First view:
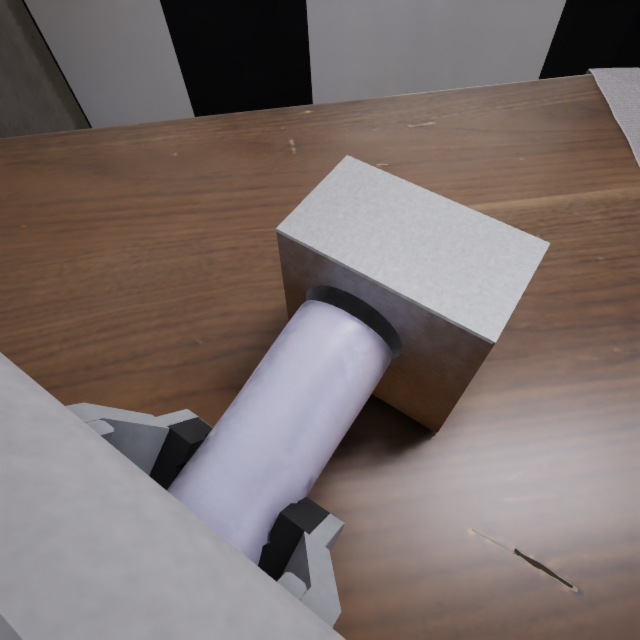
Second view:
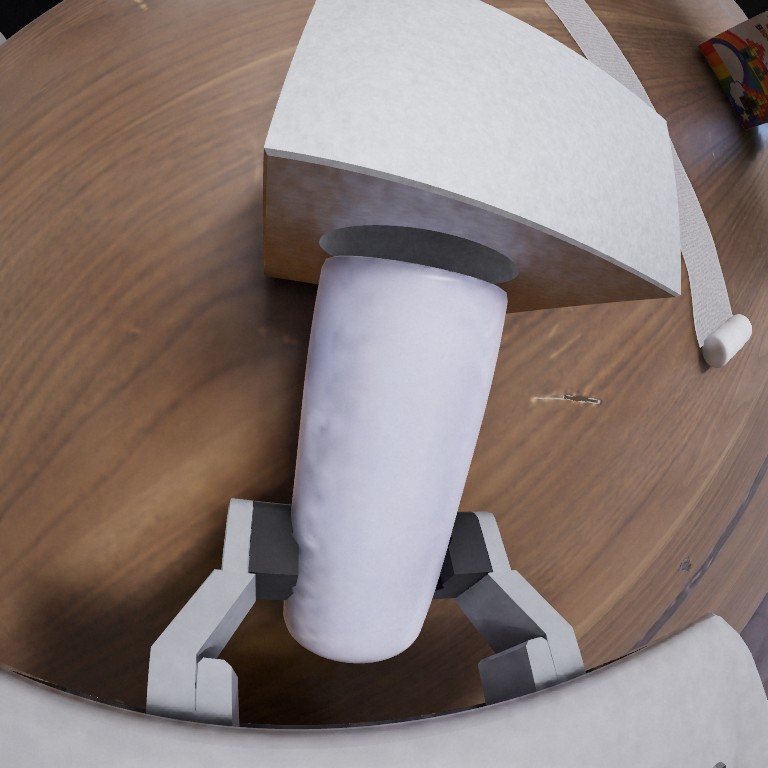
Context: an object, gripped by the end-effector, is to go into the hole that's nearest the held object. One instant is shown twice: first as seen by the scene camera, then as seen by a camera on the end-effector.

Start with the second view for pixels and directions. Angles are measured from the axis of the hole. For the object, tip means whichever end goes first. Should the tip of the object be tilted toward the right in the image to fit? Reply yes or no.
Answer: no

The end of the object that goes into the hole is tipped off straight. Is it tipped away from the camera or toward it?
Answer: toward

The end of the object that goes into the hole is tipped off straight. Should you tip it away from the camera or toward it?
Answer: away
